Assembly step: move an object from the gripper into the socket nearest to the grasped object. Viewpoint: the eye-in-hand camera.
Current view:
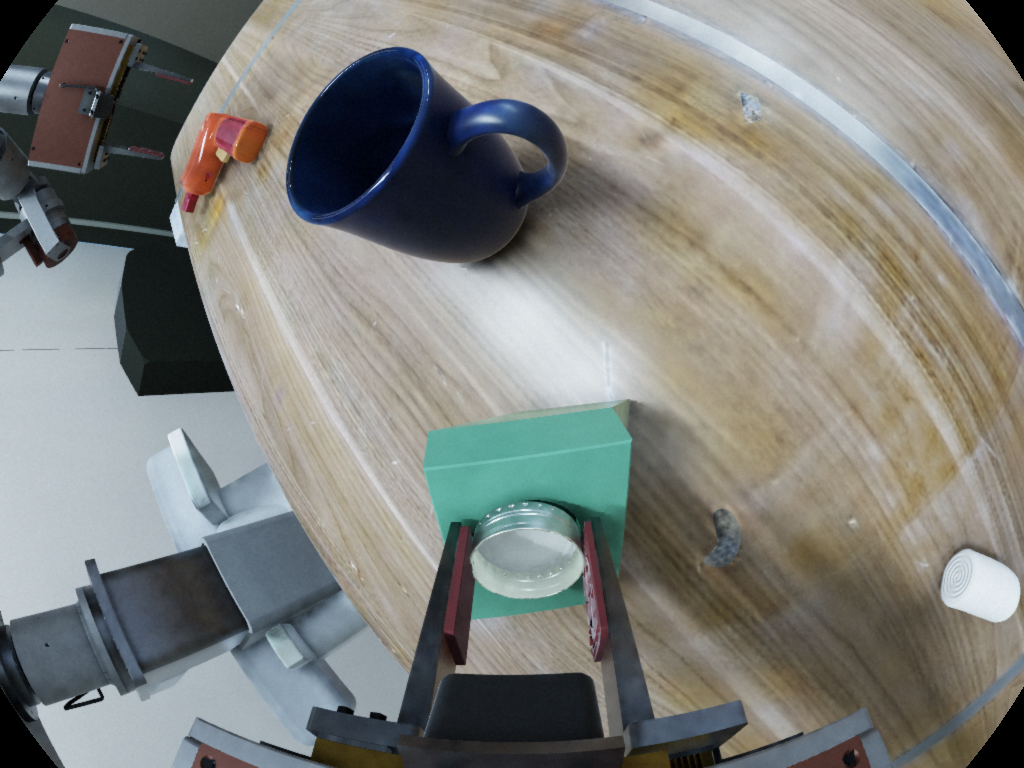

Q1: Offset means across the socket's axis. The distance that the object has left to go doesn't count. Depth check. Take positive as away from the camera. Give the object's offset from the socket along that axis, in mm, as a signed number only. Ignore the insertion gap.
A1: -4.0
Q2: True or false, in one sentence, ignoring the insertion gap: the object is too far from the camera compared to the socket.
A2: False, it is not too far from the camera.
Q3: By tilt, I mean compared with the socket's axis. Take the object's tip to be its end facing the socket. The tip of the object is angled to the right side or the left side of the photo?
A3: It is angled to the right side.
